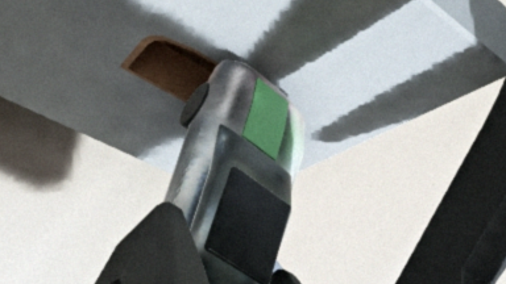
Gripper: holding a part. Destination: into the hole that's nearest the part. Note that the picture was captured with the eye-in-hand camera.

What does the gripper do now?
Tilt the part's tail end 12° to the right, pivoting on its leading end. Shift the part 13.6 mm to the left and 1.2 mm away from the viewer. Then push it straight in.

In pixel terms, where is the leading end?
(263, 85)

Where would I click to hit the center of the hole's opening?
(194, 79)

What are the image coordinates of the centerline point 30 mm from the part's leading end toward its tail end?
(220, 215)

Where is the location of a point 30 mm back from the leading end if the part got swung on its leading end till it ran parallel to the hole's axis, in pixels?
(255, 223)

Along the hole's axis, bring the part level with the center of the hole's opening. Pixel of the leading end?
(263, 79)
